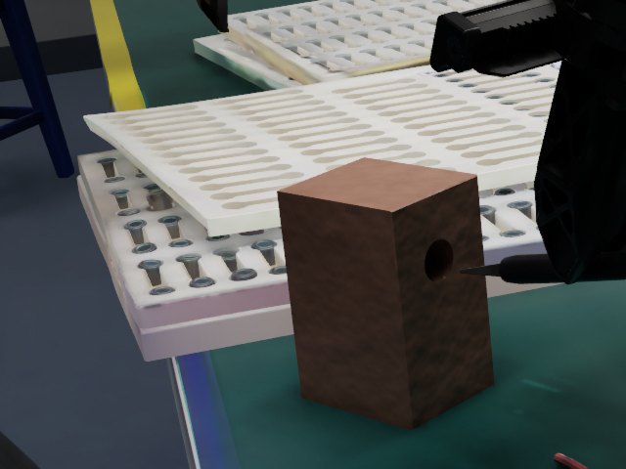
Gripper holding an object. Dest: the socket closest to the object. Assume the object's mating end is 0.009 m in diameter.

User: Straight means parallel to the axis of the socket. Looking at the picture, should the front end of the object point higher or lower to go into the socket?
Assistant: higher
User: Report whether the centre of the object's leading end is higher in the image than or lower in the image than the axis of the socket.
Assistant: lower
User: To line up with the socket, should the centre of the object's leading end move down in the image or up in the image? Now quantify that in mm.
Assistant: up, 2 mm
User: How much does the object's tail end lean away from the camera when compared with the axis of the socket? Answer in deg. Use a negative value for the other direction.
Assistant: -13.0
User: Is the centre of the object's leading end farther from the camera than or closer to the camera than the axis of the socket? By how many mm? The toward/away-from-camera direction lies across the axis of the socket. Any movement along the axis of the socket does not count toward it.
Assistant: closer, 1 mm
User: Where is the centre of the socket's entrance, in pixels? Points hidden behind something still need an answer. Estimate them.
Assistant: (439, 260)
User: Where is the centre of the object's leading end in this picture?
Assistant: (461, 271)
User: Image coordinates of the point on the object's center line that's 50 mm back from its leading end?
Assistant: (569, 267)
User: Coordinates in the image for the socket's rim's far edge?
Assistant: (452, 263)
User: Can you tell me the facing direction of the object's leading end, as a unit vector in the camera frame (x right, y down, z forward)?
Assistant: [-0.56, 0.04, 0.83]
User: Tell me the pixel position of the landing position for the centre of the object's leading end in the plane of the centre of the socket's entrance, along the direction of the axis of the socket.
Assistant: (436, 266)
